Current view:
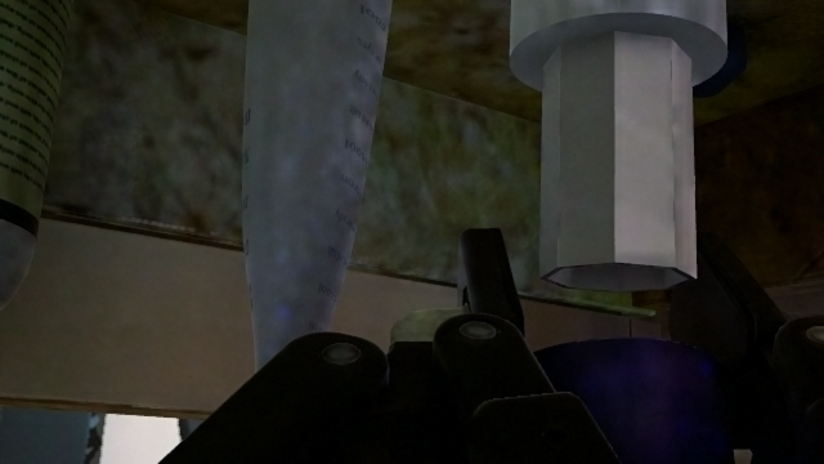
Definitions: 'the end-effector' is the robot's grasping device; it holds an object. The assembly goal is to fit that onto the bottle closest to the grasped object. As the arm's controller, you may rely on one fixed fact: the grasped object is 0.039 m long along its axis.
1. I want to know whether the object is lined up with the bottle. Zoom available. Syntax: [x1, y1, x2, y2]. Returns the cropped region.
[470, 154, 780, 464]
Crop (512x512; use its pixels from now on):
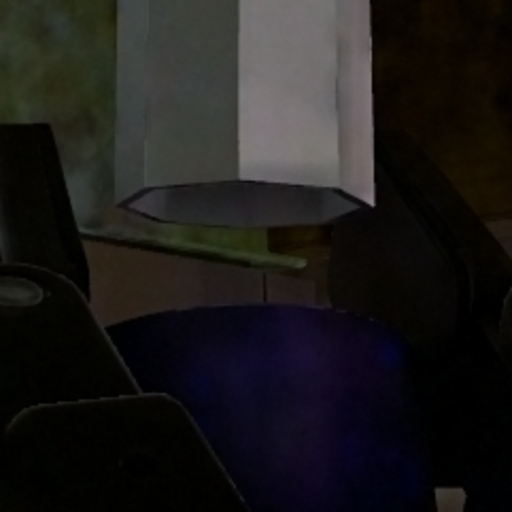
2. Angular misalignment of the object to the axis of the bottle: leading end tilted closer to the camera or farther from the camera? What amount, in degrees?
14° farther
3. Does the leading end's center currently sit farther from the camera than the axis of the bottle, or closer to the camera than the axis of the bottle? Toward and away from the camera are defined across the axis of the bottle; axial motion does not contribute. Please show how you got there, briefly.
Leading end at (229, 369), bottle at (242, 206)
Gap along the axis ≈ 14.2 mm
Pushed straight on, it lands at (229, 227)
Its miss has a component of 20.7 px farther from the camera
Scale that way ≈ 1.94 px/mm
Offset = 20.7 / 1.94 = 10.7 mm
=> farther
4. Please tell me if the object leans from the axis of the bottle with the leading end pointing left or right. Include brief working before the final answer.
Leading end at (229, 369)
10 mm back along its center line: (238, 468)
If it were straight, that would be at (229, 472)
The difference has a component of 9.2 px right
At about 10.64 px/mm, that's 9.2 / 10.64 = 0.9 mm
Its back end leans asin(0.9 / 10) = 5° that way, so its leading end points left
=> left
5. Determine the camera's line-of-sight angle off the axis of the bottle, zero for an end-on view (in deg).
79
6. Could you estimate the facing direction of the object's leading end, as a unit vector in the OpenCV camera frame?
[0.02, -0.87, 0.48]
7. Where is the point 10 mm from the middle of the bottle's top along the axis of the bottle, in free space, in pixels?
(243, 312)
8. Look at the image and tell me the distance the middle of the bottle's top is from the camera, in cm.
14.7 cm
